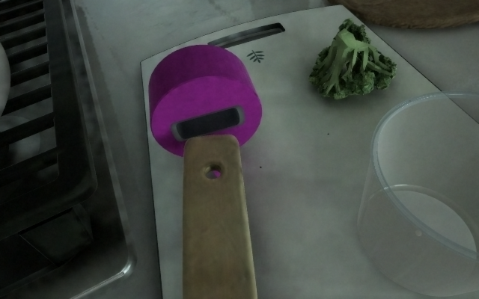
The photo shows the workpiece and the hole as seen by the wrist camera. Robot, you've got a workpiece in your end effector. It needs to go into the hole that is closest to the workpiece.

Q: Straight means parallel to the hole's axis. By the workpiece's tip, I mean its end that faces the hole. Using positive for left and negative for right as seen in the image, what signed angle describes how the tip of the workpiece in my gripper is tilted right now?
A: -8°

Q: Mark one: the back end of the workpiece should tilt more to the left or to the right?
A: right

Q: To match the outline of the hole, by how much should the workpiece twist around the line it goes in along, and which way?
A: Anticlockwise, 7°.

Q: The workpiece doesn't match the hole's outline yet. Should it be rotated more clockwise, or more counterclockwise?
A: It should be rotated more counterclockwise.

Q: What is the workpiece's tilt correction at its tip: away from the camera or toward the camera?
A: The tip needs 6° away from the camera.
